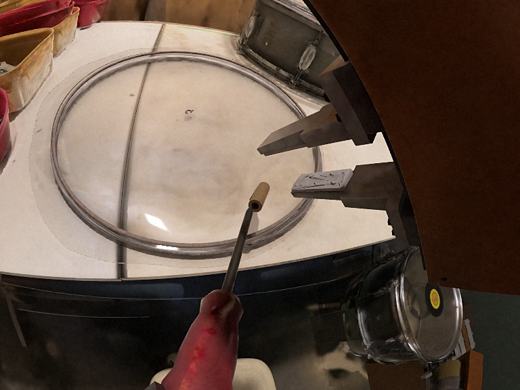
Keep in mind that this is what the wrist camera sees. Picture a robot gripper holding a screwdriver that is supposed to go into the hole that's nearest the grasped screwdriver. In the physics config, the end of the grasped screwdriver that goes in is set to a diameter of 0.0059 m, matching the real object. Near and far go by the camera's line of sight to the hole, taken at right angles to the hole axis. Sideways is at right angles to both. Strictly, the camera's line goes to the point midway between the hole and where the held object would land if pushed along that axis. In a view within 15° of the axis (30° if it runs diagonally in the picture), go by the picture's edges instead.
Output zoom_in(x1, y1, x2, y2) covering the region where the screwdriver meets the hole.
zoom_in(190, 170, 290, 270)
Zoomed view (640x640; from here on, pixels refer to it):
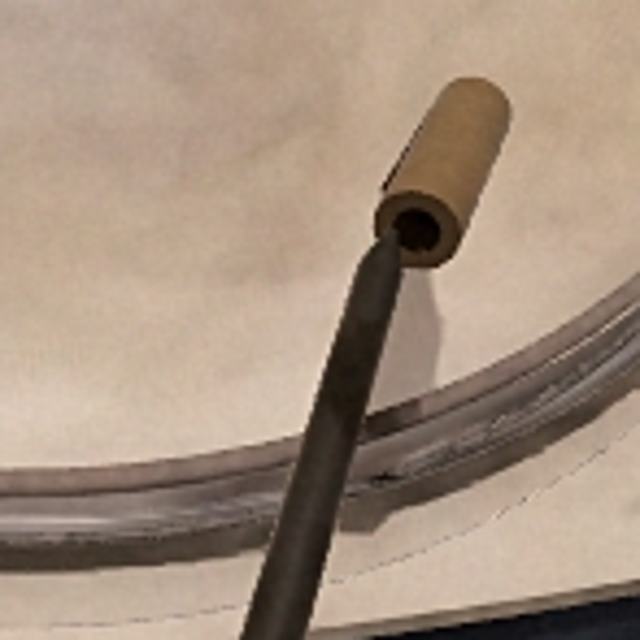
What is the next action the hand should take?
Tilt the screwdriver's tail end 6 degrees to the left, pivoting on its leading end. Shift the screwdriver 2.8 mm to the right. Then slide it straight in.
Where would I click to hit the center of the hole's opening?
[416, 231]
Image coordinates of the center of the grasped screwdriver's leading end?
[391, 232]
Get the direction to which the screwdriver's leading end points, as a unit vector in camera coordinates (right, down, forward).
[0.12, -0.49, 0.87]
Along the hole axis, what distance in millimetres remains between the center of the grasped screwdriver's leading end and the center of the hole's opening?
2.6 mm
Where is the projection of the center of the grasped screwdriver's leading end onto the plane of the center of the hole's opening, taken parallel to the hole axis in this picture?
[396, 223]
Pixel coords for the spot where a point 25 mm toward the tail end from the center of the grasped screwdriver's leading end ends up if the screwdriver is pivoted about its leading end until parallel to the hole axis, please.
[341, 332]
